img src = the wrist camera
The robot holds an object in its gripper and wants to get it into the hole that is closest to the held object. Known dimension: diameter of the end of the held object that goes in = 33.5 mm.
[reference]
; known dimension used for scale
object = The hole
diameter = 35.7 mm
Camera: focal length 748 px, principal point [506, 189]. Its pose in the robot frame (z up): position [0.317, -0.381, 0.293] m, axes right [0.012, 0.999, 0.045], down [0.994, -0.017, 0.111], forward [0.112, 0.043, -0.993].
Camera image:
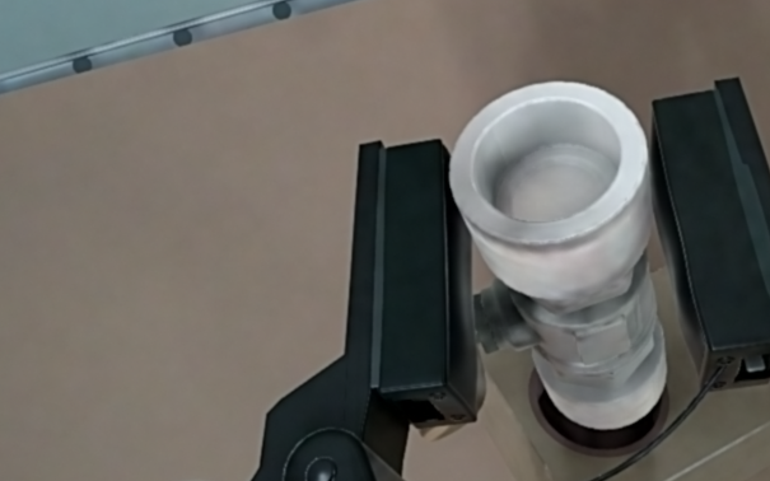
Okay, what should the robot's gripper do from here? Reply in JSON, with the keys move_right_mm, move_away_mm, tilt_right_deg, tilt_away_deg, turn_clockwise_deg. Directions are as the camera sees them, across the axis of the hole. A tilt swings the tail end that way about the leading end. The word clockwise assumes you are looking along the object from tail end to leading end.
{"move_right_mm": -0.4, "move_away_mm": 0.5, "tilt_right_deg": 9, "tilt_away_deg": 17, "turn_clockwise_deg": 0}
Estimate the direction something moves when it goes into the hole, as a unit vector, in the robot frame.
[0.82, 0.00, -0.57]
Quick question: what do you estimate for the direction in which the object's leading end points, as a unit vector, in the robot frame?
[0.64, 0.23, -0.73]
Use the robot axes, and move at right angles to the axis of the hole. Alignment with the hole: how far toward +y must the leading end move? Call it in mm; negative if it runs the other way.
-0.3
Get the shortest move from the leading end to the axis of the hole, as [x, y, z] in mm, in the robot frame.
[-0.3, -0.3, -0.5]
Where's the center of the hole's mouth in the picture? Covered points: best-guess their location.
[598, 392]
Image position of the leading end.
[604, 368]
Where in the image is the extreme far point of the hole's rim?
[606, 343]
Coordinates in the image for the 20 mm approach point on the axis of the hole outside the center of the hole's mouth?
[605, 349]
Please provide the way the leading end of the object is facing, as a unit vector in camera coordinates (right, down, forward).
[0.20, 0.55, 0.81]
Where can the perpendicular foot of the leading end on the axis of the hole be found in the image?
[602, 366]
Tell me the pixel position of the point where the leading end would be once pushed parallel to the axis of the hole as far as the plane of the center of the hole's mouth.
[599, 394]
